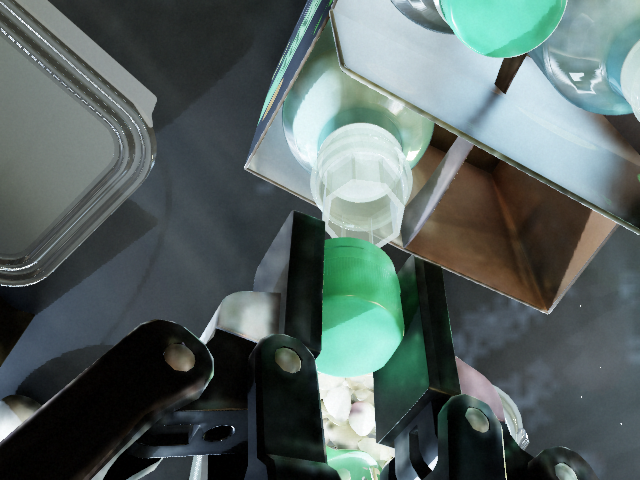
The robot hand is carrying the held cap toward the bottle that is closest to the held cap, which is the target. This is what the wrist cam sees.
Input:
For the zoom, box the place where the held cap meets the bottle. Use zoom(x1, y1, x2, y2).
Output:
zoom(230, 110, 480, 360)
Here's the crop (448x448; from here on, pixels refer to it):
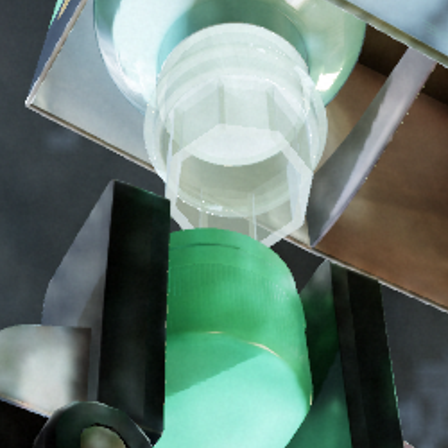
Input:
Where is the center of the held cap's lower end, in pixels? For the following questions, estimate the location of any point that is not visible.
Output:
(201, 303)
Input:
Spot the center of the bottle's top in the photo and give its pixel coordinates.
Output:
(238, 191)
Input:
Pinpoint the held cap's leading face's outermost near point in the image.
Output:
(199, 226)
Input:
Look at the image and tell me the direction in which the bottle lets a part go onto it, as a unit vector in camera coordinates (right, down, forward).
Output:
[0.03, -0.48, 0.88]
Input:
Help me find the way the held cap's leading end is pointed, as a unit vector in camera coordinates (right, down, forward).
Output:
[-0.02, -0.60, 0.80]
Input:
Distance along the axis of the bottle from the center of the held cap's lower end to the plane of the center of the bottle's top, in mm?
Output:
13.7 mm
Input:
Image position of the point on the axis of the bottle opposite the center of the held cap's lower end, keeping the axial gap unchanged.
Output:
(240, 240)
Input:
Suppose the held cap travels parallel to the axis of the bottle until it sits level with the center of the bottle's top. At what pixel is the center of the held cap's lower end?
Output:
(201, 251)
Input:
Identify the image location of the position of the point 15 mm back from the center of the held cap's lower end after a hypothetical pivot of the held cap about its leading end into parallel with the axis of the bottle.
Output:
(201, 370)
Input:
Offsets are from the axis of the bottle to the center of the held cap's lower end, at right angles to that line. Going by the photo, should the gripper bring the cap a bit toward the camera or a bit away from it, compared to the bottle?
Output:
A bit toward the camera, 9.1 mm.
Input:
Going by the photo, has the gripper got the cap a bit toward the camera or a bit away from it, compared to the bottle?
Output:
A bit away from the camera, 9.1 mm.
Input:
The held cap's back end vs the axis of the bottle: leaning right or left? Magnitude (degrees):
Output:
Right, 2.5°
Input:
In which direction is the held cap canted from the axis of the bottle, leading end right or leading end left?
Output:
Left
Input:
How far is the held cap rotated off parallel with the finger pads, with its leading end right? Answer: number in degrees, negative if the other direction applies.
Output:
0.0
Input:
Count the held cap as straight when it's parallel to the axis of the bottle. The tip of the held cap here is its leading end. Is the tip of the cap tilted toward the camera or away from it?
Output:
toward
